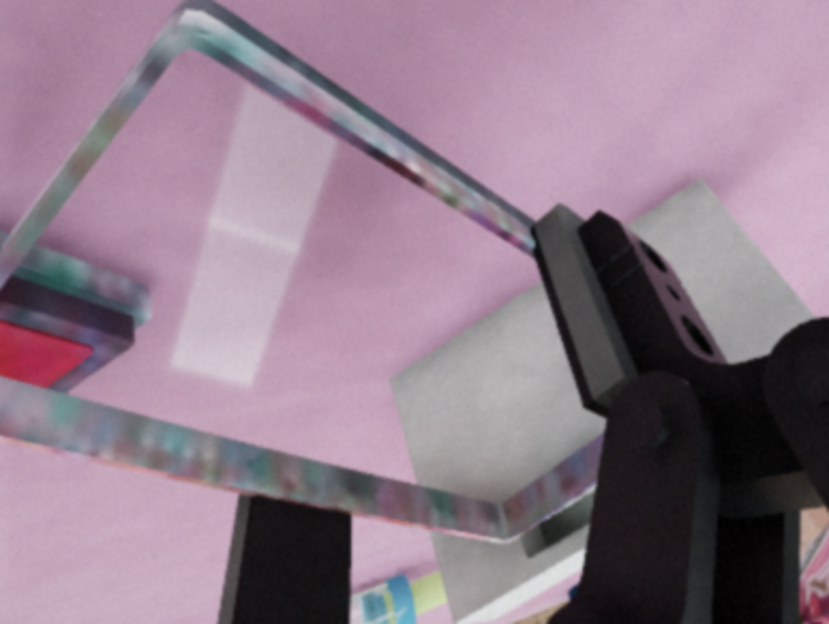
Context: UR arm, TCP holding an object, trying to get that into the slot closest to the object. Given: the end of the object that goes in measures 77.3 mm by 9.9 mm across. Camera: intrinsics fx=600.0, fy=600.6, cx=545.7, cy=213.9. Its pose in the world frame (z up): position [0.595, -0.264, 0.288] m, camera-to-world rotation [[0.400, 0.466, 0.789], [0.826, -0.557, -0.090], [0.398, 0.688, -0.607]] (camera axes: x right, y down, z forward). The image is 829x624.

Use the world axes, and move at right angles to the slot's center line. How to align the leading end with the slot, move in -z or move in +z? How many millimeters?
+z, 2.8 mm

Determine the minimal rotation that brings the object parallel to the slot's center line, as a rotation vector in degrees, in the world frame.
[0, 13, -11]

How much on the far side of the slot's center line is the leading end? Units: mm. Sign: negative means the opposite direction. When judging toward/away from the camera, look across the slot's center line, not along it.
3.2

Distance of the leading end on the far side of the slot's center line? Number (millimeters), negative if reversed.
3.2

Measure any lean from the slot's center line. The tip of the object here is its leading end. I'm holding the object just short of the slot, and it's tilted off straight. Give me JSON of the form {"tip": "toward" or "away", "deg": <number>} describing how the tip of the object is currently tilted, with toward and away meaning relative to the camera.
{"tip": "toward", "deg": 17}

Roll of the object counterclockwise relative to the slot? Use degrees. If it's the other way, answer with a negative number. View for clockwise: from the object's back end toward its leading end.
-1

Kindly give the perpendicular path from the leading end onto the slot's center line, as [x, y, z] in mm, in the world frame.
[0.0, 1.6, 2.8]

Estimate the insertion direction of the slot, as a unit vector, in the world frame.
[1.00, 0.00, 0.00]
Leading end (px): (611, 453)
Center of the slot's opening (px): (639, 469)
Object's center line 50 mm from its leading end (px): (473, 392)
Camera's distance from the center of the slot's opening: 17.8 cm
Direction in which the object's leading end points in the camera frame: [0.63, 0.49, 0.61]
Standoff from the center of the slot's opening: 15.6 mm
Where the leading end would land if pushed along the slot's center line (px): (629, 462)
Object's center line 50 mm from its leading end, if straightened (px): (528, 413)
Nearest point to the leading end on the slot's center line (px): (622, 460)
